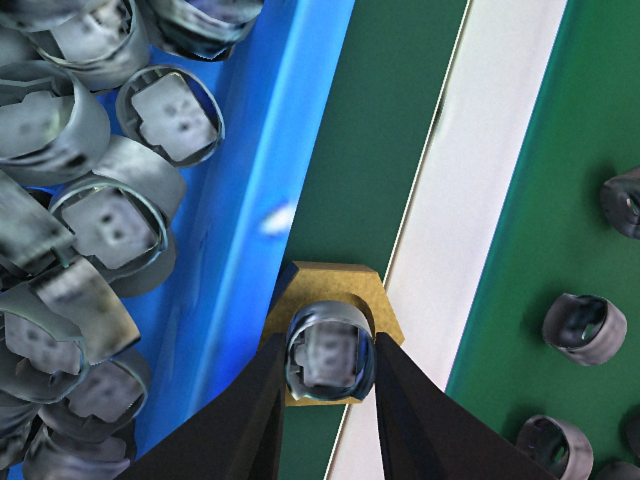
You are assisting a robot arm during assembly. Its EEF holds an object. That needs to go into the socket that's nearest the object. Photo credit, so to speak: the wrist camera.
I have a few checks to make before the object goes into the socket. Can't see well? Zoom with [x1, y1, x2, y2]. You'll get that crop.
[210, 220, 430, 440]
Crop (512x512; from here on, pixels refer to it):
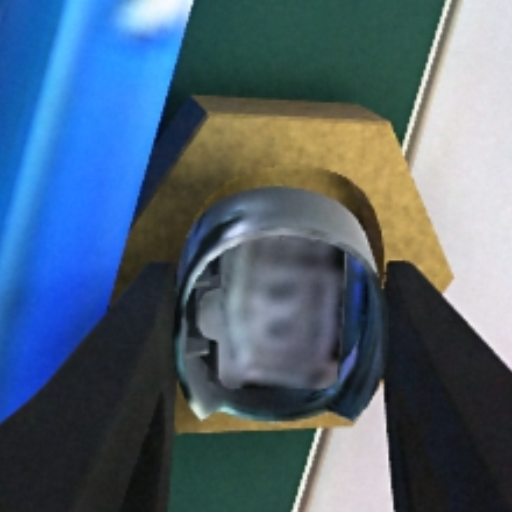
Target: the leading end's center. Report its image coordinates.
(275, 288)
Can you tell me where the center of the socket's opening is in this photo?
(284, 278)
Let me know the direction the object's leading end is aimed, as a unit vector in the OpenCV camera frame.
[-0.04, -0.23, 0.97]
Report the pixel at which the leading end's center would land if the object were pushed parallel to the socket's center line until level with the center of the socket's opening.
(253, 256)
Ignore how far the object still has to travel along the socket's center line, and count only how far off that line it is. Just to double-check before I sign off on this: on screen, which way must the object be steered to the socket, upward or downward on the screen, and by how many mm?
Downward, 4 mm
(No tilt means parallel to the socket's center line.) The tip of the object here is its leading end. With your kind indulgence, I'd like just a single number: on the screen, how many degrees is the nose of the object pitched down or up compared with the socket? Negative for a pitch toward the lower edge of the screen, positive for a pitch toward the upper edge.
+5°
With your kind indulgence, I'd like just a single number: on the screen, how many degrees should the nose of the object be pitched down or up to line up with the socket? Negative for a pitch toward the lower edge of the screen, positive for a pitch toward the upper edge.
-5°
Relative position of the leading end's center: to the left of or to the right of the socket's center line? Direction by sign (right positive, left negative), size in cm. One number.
-0.5
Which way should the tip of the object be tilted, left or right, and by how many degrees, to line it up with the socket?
Left, 12 degrees
